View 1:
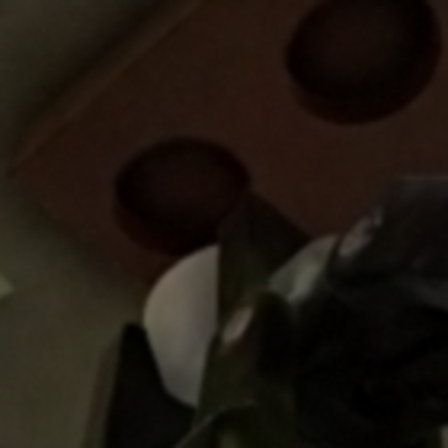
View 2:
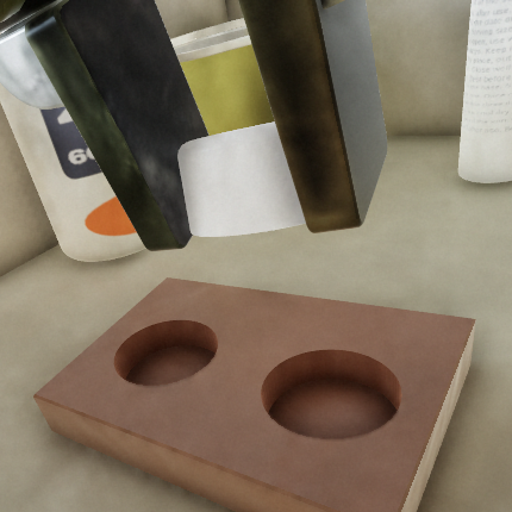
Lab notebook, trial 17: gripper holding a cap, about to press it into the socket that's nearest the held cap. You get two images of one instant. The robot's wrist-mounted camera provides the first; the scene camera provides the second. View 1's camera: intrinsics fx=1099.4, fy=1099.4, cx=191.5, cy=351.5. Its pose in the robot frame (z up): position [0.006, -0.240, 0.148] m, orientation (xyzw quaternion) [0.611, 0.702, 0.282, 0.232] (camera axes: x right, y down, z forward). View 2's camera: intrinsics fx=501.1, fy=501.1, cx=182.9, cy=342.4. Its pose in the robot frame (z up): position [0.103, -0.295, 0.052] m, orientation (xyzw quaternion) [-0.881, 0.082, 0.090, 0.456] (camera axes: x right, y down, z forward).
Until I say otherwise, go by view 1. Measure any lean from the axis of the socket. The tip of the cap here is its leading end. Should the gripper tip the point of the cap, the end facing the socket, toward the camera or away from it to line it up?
Away from it
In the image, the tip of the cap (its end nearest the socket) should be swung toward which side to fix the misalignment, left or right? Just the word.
right
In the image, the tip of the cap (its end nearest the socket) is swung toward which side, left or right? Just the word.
left
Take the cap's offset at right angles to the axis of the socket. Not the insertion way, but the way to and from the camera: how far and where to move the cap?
5.6 mm farther from the camera
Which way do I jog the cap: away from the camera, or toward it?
away
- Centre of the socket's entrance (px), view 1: (181, 199)
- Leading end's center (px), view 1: (220, 299)
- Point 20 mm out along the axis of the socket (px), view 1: (182, 267)
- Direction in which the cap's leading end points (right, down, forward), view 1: [-0.27, -0.72, 0.64]
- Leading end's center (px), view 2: (264, 220)
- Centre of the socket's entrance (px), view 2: (328, 390)
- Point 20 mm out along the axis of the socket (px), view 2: (319, 304)
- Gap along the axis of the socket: 35.5 mm
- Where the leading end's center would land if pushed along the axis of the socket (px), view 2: (289, 382)
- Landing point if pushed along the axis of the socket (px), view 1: (212, 171)
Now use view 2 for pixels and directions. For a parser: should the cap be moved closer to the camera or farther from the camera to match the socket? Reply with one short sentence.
It should be moved closer to the camera.
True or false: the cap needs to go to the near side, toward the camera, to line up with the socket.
True
